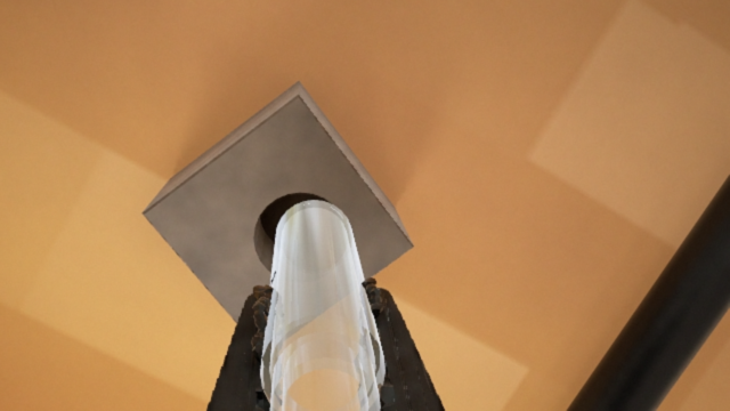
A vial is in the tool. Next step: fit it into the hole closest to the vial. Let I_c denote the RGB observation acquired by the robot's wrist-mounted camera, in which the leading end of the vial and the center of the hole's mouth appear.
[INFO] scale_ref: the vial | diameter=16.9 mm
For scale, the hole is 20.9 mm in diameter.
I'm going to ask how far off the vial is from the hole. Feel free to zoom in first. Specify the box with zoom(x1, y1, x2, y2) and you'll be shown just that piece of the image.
zoom(230, 80, 470, 320)
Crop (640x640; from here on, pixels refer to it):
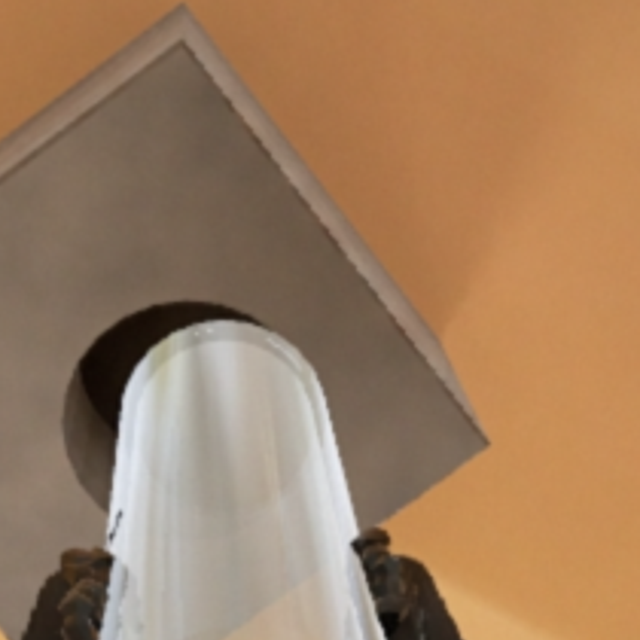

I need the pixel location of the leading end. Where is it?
(223, 416)

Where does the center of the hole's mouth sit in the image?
(188, 422)

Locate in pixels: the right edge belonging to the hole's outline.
(314, 418)

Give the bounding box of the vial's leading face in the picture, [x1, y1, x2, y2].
[120, 317, 325, 513]

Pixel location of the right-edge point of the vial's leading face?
(325, 413)

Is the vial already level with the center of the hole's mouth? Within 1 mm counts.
Yes

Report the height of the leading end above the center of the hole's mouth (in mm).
0.2

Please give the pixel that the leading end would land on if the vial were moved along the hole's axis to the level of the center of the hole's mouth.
(223, 415)

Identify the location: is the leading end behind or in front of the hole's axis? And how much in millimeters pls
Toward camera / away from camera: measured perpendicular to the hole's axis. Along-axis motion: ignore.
0.5 mm in front

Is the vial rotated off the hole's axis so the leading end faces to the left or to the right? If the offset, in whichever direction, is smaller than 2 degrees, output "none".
none

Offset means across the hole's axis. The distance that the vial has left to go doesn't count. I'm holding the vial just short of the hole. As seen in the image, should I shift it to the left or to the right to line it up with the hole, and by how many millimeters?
To the left, 2.9 mm
